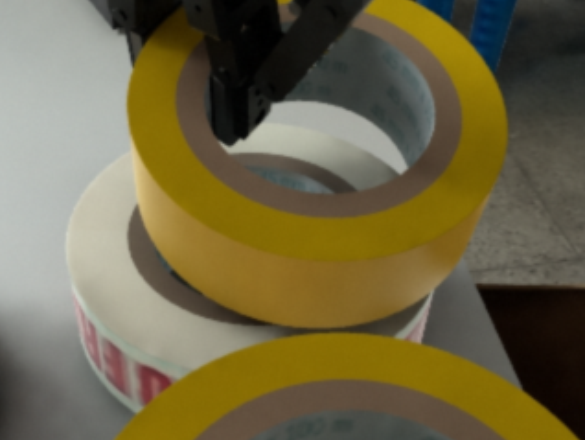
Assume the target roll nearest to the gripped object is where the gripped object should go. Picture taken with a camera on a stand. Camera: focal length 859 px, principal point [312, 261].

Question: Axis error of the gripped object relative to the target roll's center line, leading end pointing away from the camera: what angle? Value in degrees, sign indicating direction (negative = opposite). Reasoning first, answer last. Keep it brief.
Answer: If it were straight, the gripped object would be seen about 51° from end-on
It's seen about 39° from end-on
Its back end leans 51 - 39 = 12° towards the camera, so its leading end points away from the camera
Answer: 12
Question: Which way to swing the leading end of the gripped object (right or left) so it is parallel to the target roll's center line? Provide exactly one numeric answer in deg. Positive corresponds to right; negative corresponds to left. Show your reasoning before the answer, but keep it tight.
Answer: Leading end at [308, 178]
30 mm back along its center line: [317, 124]
If it were straight, that would be at [314, 111]
The difference has a component of 2.7 px right
At about 2.86 px/mm, that's 2.7 / 2.86 = 0.9 mm
Its back end leans asin(0.9 / 30) = 2° that way, so its leading end points left
Answer: 2
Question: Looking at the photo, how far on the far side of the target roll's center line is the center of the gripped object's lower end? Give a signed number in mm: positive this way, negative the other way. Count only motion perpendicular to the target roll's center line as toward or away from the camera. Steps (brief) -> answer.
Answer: Leading end at [308, 178], target roll at [256, 229]
Gap along the axis ≈ 16.0 mm
Pushed straight on, it lands at [306, 210]
Its miss has a component of 23.0 px away from the camera
Scale that way ≈ 1.74 px/mm
Offset = 23.0 / 1.74 = 13.2 mm
Answer: 13.2
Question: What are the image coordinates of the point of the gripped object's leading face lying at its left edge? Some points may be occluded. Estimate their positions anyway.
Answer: [137, 163]
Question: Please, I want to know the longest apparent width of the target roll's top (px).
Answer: 374 px
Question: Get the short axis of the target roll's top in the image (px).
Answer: 254 px
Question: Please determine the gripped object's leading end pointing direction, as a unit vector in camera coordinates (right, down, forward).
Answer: [-0.10, 0.54, 0.84]
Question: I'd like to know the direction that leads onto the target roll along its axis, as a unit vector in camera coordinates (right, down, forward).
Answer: [-0.07, 0.71, 0.70]
